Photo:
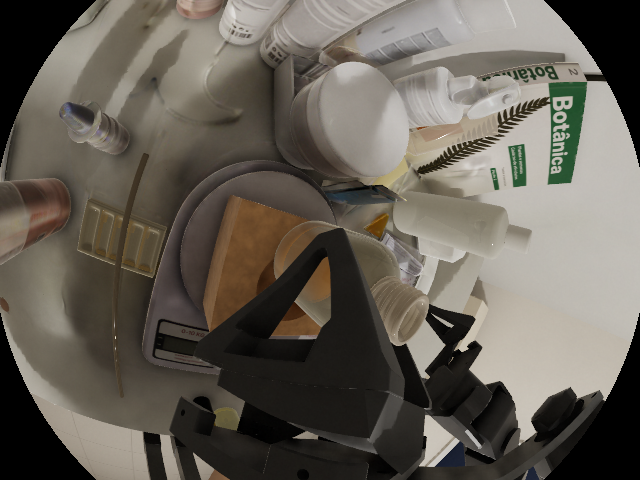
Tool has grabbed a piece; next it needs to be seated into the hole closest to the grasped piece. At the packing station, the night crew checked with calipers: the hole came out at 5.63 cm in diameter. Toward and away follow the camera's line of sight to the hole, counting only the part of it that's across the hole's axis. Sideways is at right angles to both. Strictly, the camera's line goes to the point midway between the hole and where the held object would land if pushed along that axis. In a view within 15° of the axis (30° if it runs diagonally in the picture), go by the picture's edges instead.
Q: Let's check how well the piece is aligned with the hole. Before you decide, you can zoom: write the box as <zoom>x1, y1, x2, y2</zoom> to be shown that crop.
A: <zoom>200, 100, 460, 360</zoom>
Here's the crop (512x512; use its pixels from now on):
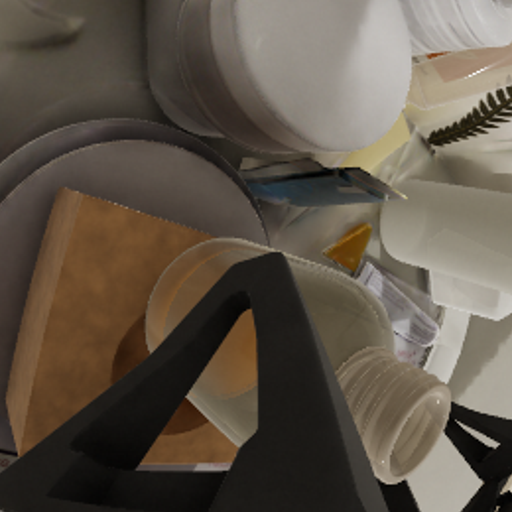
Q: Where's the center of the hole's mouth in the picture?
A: (185, 368)
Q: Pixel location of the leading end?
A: (214, 313)
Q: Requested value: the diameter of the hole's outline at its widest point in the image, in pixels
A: 154
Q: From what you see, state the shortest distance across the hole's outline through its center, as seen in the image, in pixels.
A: 124
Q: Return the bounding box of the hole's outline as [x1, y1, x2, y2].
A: [111, 293, 250, 434]
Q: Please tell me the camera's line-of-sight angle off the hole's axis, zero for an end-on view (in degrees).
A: 37
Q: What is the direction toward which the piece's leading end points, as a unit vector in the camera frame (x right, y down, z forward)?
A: [-0.55, -0.25, 0.80]
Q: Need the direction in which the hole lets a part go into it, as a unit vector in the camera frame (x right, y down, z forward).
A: [-0.54, -0.24, 0.81]
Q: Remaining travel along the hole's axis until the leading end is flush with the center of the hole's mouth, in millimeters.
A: 2.6 mm
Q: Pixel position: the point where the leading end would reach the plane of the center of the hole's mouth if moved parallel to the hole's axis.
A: (210, 310)
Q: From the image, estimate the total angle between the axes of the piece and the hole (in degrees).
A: 1
